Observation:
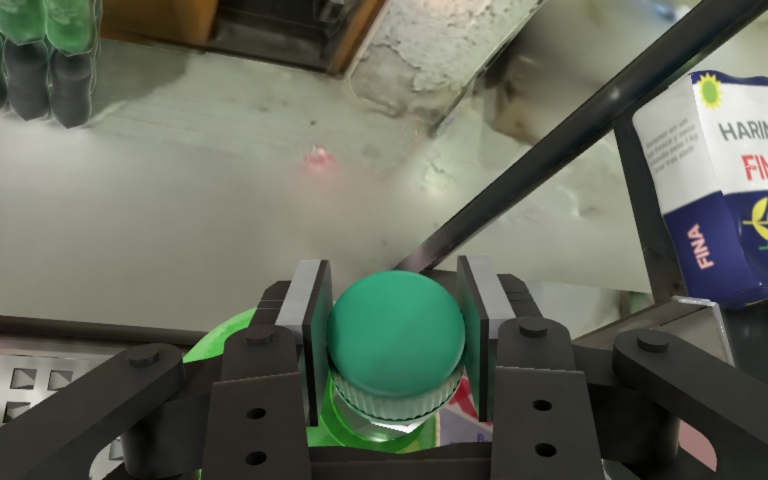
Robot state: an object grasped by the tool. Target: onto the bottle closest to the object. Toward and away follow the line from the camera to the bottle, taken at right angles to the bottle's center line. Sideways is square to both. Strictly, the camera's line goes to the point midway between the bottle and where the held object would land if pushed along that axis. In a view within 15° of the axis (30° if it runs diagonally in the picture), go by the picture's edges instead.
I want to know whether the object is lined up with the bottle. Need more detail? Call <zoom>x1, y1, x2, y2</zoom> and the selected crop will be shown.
<zoom>260, 220, 520, 480</zoom>
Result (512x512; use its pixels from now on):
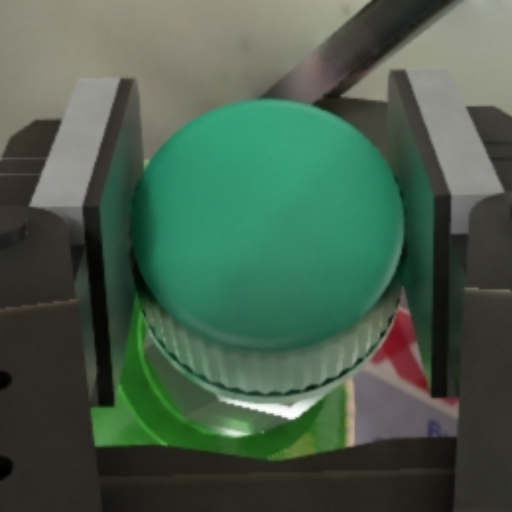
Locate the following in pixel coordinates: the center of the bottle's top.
(270, 315)
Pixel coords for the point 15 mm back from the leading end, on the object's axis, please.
(267, 220)
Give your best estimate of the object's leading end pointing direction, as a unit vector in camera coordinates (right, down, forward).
[0.03, 0.53, 0.85]
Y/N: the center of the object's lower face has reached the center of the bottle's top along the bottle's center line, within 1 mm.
No
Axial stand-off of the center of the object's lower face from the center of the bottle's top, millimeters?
12.2 mm
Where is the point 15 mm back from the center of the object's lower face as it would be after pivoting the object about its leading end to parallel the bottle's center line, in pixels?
(324, 237)
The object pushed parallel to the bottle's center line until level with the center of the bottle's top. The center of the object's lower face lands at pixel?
(230, 297)
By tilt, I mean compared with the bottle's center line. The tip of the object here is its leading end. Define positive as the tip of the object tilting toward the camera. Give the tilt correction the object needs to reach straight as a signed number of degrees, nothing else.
18
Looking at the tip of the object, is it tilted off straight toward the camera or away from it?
Away
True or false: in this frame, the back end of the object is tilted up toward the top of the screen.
True
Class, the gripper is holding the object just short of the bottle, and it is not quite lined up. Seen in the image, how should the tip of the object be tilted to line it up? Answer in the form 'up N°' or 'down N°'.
up 18°
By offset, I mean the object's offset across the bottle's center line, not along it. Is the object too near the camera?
Yes
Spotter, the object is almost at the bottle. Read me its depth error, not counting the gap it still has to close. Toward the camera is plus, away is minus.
+3.7 mm
